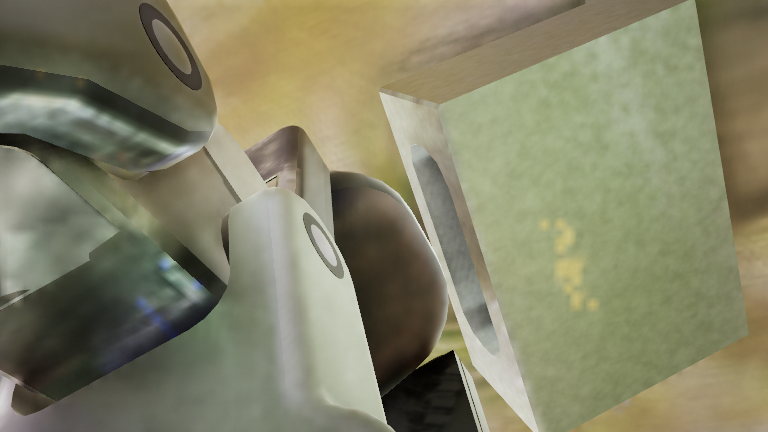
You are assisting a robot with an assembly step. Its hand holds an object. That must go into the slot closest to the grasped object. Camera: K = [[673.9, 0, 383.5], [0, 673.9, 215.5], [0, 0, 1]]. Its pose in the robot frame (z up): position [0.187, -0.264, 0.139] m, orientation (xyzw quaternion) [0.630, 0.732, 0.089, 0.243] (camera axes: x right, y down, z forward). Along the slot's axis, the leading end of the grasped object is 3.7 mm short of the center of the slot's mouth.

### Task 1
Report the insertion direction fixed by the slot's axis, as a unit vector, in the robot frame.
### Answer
[-0.35, 0.76, -0.55]
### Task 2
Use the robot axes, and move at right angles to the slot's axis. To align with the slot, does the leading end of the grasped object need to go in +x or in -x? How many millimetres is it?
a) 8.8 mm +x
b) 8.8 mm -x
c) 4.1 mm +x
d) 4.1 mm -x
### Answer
c
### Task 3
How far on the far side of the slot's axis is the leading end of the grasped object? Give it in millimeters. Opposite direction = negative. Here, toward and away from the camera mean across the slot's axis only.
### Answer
+0.5
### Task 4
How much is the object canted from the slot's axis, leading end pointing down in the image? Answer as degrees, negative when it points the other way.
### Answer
-13
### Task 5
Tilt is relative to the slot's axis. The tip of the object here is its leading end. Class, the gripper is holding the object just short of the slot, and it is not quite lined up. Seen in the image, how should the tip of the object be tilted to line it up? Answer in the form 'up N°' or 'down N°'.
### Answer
down 13°
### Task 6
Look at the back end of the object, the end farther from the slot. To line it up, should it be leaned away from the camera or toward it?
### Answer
Away
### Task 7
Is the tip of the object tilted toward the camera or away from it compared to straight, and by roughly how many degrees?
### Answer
Away from the camera, 4°
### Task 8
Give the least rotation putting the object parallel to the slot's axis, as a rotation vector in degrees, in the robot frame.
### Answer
[10, -1, -8]
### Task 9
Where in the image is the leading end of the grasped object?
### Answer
x=419, y=229
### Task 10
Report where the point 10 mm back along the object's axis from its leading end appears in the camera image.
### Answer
x=370, y=267
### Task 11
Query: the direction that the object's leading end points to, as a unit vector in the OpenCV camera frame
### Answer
[0.78, -0.58, 0.25]
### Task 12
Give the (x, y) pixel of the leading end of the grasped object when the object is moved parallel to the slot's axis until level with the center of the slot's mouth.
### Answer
x=439, y=220
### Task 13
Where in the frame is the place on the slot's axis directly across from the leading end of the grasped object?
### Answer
x=435, y=264
